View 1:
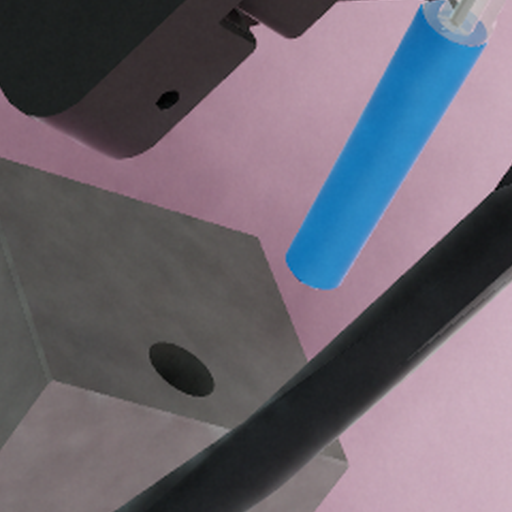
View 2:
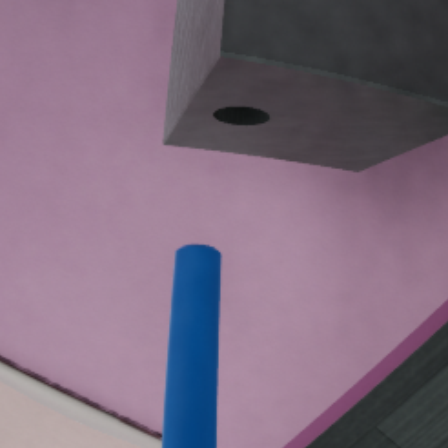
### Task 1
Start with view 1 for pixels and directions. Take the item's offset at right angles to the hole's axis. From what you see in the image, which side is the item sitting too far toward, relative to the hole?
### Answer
The right

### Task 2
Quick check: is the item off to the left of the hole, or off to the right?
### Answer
It's off to the right.

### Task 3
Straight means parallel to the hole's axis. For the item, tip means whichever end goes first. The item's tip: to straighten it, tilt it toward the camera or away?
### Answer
Toward, by 6.7°.

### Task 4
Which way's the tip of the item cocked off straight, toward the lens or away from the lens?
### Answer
Away

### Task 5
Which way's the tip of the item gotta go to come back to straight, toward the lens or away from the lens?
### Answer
Toward

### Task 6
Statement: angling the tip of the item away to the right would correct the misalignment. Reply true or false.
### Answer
false

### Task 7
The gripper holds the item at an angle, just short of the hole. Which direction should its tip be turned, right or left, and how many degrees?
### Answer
Left, 5.7 degrees

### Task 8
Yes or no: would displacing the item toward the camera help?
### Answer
No
